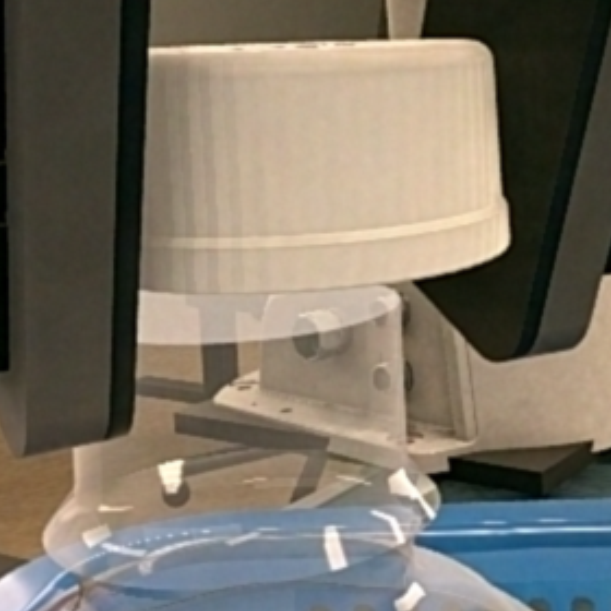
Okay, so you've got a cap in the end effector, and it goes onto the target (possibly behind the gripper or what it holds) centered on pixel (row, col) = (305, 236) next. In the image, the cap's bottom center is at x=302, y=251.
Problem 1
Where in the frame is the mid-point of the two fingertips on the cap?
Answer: x=286, y=266
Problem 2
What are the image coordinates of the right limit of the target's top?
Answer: x=401, y=295
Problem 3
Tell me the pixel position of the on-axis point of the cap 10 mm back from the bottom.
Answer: x=294, y=115
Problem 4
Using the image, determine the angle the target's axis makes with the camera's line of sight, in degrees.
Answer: 79
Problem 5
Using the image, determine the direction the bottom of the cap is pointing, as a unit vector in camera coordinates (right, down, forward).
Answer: [0.03, 0.99, 0.16]
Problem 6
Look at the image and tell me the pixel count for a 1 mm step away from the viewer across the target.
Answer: 2.6
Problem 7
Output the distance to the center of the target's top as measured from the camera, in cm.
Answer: 10.1 cm
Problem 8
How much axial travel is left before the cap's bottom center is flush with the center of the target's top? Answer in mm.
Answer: 4.6 mm
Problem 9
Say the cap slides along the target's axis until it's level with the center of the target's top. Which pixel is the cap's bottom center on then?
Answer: x=305, y=312
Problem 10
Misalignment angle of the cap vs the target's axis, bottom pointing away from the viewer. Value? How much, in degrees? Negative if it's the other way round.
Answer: 1
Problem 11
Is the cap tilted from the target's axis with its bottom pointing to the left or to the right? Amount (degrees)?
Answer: 1° right
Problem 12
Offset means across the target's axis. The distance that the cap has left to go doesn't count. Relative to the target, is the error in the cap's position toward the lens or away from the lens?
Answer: Toward the lens
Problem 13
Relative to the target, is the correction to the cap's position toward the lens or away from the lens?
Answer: Away from the lens
